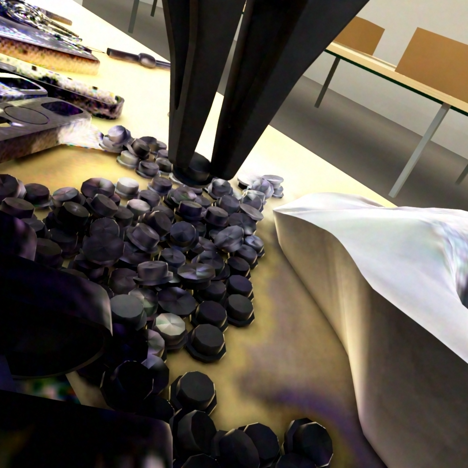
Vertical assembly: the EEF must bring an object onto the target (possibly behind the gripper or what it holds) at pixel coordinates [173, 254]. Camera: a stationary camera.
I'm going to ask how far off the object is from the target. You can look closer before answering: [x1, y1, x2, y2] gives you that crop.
[60, 120, 260, 320]
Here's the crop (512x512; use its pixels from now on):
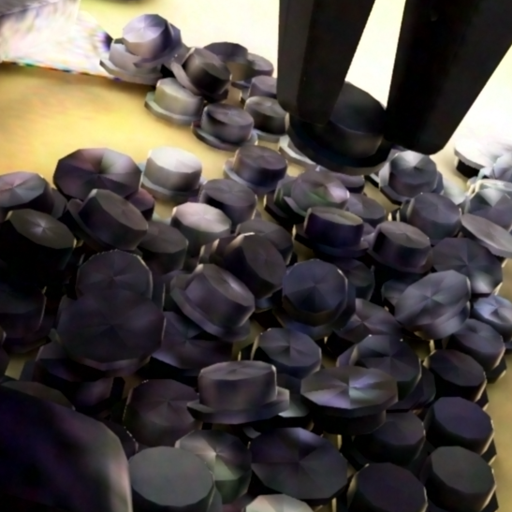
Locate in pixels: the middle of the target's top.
[290, 345]
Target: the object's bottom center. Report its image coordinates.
[336, 138]
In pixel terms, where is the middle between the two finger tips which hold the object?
[354, 135]
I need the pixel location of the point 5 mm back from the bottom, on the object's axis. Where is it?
[351, 106]
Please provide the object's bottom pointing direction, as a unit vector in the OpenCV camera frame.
[-0.41, 0.66, 0.63]
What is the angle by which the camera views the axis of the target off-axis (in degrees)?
56°
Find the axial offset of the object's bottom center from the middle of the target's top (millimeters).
35 mm
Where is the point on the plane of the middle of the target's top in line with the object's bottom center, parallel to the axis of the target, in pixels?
[264, 364]
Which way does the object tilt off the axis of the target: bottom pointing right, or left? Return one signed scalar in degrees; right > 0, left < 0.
-6
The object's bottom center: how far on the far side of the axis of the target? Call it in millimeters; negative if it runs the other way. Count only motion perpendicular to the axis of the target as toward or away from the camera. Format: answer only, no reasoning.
-6
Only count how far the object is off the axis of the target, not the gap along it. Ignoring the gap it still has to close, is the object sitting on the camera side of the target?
Yes
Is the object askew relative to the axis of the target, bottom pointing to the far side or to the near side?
Far side
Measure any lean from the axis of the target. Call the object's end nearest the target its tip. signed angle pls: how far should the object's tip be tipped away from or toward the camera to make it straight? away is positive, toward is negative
-12°
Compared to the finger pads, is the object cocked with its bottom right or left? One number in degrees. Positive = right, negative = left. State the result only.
1
